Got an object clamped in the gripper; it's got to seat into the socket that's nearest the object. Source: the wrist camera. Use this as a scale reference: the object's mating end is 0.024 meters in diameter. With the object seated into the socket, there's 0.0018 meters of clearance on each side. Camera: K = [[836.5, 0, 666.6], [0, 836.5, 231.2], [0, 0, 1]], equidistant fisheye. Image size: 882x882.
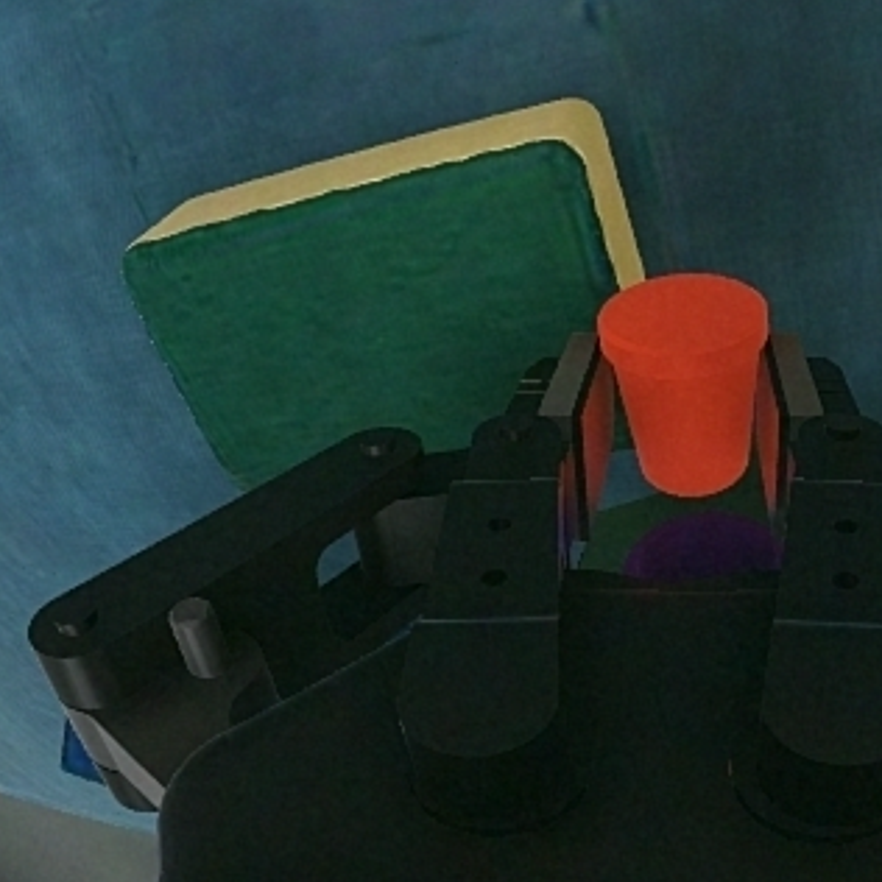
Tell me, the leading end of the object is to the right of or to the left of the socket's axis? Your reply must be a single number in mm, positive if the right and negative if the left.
-0.8

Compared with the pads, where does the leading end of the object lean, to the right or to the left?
Right

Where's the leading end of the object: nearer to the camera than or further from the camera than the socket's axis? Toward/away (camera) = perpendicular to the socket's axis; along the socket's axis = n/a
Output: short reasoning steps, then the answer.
Leading end at (695, 464), socket at (707, 568)
Gap along the axis ≈ 17.9 mm
Pushed straight in, it lands at (700, 530)
Its miss has a component of 39.4 px further from the camera
Scale that way ≈ 3.54 px/mm
Offset = 39.4 / 3.54 = 11.1 mm
Final answer: Further
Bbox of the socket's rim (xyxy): [637, 520, 779, 623]
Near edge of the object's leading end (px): (697, 498)
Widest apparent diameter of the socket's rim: 142 px
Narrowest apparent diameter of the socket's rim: 101 px
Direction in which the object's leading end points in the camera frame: [0.08, 0.92, 0.38]
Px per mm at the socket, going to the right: 5.2
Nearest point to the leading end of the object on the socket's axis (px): (702, 503)
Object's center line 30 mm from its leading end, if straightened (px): (683, 331)
